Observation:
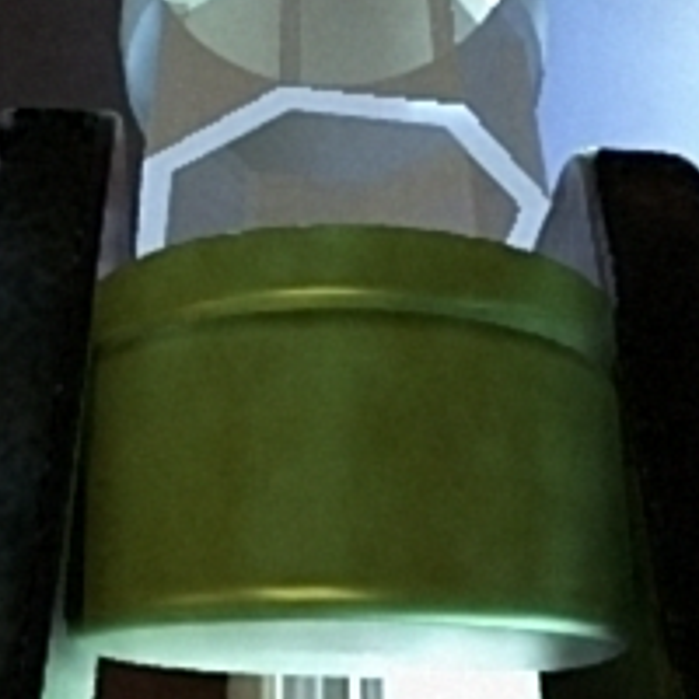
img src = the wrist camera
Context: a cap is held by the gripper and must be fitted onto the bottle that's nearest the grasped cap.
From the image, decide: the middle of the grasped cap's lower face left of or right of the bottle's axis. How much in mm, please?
Right, 0.3 mm

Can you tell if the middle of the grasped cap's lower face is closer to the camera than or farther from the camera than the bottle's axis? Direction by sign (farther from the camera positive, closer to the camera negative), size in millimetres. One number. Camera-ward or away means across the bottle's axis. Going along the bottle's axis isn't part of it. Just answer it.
+2.8

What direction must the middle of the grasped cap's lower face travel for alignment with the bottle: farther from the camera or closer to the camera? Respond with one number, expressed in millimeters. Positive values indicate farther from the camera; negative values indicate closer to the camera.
-2.8

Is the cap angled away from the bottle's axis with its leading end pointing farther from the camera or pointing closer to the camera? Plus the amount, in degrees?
Closer, 16°

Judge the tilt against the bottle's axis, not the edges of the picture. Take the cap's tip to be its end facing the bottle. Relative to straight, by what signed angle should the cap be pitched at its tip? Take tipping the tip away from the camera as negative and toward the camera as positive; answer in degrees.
-16°

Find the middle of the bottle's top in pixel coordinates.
(336, 237)

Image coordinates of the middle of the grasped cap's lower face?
(344, 329)

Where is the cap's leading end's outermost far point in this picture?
(347, 402)

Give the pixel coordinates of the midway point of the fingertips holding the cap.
(338, 223)

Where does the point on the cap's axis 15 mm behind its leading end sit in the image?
(342, 631)

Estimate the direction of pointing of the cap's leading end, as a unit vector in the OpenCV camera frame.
[0.02, -0.90, 0.43]

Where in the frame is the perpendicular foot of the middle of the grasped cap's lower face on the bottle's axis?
(337, 296)

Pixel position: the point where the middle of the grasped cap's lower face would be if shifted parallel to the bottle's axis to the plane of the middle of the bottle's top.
(343, 270)
